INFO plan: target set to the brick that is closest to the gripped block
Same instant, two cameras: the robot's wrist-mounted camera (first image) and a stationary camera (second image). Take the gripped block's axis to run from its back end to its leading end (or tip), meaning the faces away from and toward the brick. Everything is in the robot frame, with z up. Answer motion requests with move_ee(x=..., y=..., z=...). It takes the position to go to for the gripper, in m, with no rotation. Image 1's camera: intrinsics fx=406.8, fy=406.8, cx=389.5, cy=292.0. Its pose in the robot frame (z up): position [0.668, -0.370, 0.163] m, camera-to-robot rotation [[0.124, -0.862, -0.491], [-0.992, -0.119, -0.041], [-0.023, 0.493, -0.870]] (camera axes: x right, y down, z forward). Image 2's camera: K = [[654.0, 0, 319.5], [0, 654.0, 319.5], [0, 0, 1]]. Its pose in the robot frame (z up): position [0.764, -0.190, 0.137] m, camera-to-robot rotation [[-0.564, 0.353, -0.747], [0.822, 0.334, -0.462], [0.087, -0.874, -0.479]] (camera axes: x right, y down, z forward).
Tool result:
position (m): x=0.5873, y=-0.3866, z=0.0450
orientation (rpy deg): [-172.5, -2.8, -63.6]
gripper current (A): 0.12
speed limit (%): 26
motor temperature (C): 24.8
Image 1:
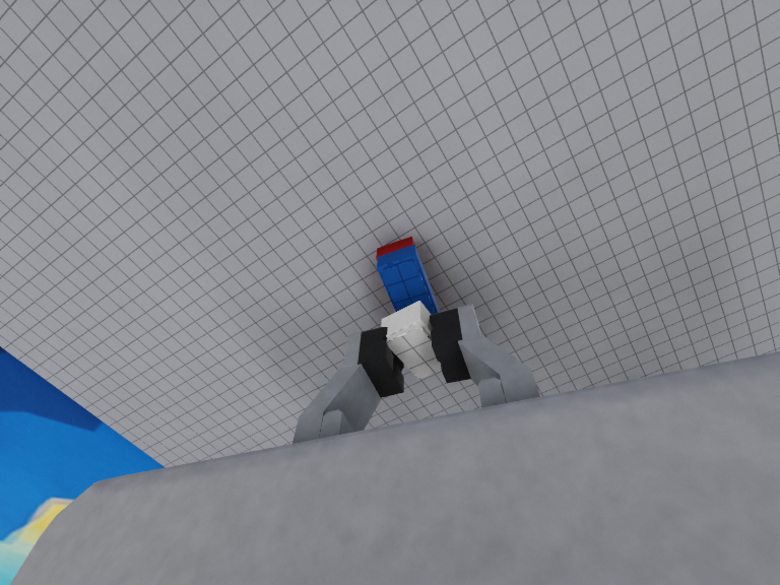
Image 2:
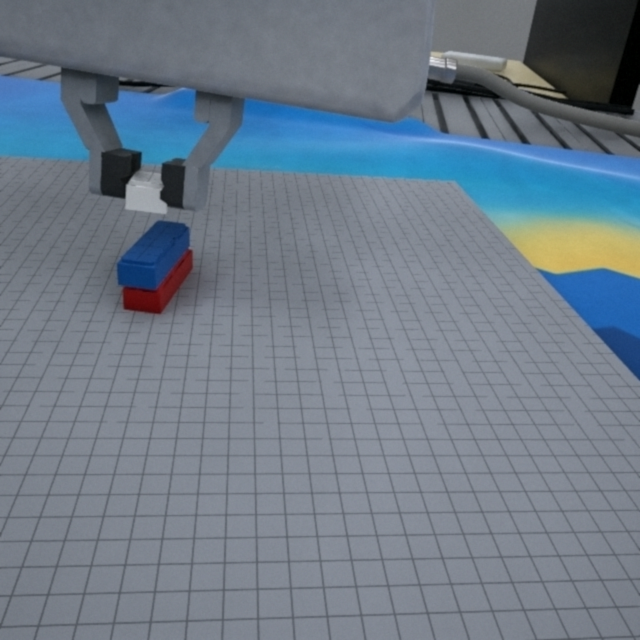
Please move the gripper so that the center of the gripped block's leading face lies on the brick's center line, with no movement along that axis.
move_ee(x=0.5841, y=-0.3871, z=0.0450)
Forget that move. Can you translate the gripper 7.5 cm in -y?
move_ee(x=0.5873, y=-0.4616, z=0.0450)
